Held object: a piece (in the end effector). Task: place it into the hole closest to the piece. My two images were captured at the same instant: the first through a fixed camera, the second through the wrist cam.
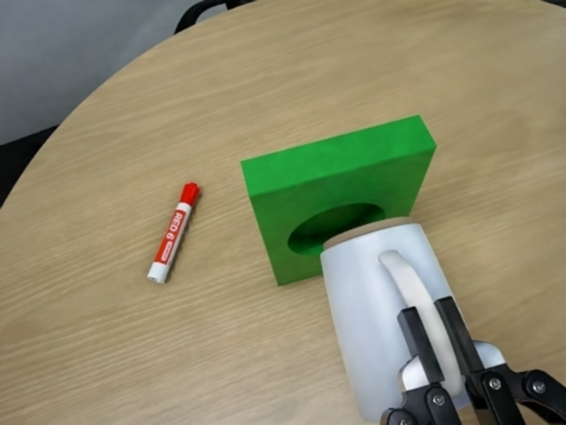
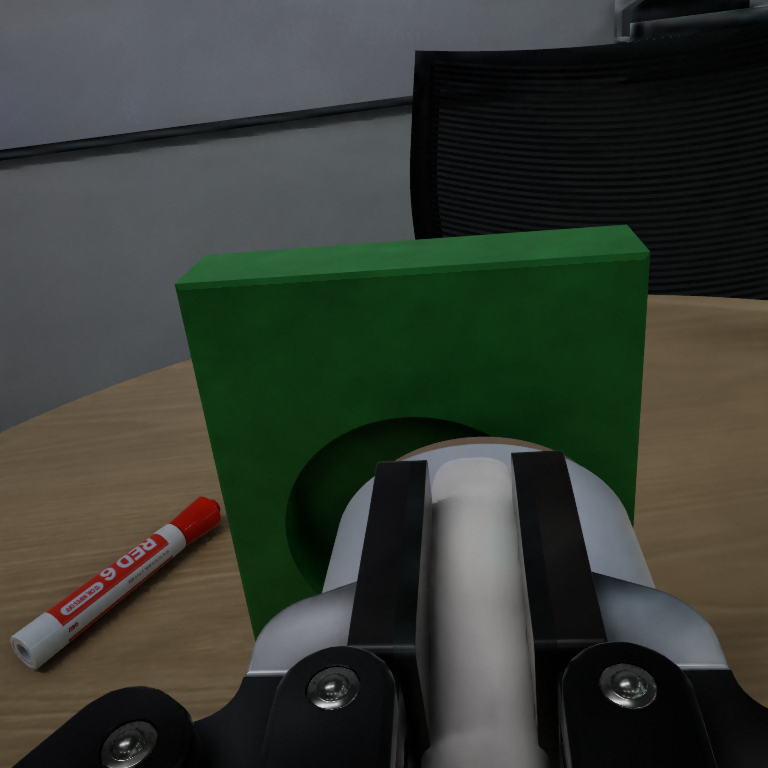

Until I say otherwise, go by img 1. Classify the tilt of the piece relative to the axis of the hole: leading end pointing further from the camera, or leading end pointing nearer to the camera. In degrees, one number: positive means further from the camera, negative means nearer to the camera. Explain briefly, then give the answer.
If it were straight, the piece would be seen about 67° from end-on
It's seen about 81° from end-on
Its rear end leans 81 - 67 = 14° further from the camera, so its leading end points nearer to the camera
Answer: -14

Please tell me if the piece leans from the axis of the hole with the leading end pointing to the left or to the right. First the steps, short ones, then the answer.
Leading end at [366, 232]
50 mm back along its center line: [387, 295]
If it were straight, that would be at [390, 292]
The difference has a component of 3.5 px to the left
At about 1.39 px/mm, that's 3.5 / 1.39 = 2.5 mm
Its rear end leans asin(2.5 / 50) = 3° that way, so its leading end points to the right
Answer: right

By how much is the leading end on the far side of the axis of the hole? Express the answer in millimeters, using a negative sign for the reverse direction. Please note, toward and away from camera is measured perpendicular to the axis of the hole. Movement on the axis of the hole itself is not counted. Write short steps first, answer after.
Img 1: leading end at [366, 232], hole at [336, 231]
Img 2: leading end at [480, 524], hole at [417, 535]
Let g be the gap along the axis, d the offset away from img 1's camera, and s the offset to the right in img 1
s ≈ 21.8 mm
In img 1 it looks 8.1 mm out along the axis: 0.91 g + 0.41 d - 0.01 s = 8.1
In img 2 it looks -4.4 mm out along the axis: 0.61 g + 0.75 d - 0.26 s = -4.4
Solving: g = 13.2 mm, d = -9.1 mm
Answer: -9.1
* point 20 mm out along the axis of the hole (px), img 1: [344, 253]
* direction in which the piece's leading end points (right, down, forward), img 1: [-0.26, -0.93, 0.26]
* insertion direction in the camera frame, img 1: [-0.24, -0.84, 0.49]
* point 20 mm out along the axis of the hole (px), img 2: [414, 578]
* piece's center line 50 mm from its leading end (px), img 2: [490, 694]
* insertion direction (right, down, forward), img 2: [0.08, -0.44, 0.90]
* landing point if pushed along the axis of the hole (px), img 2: [479, 497]
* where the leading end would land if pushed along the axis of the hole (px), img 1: [360, 217]
